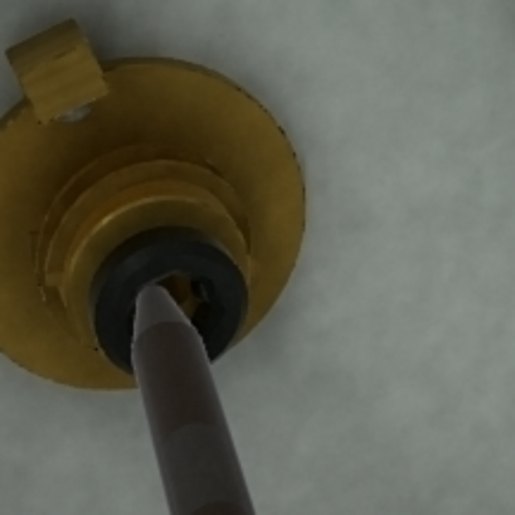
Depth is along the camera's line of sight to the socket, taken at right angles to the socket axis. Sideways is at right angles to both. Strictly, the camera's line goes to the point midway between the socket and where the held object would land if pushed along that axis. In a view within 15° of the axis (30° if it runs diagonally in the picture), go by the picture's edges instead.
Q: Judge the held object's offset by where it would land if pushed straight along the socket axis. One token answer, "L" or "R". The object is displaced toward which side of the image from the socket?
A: L

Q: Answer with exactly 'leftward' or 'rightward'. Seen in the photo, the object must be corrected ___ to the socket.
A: rightward

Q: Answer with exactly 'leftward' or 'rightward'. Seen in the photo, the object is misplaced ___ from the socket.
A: leftward

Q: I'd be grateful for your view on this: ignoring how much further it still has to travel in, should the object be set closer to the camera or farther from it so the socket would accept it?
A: farther

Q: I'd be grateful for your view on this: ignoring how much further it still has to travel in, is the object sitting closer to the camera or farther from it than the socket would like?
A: closer

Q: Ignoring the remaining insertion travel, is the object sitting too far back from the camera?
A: No.

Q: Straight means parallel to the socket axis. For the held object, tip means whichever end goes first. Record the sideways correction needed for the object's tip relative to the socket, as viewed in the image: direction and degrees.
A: Left, 6°

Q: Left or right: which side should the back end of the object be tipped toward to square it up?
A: Right

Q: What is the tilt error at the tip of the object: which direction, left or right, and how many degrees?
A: Right, 6°
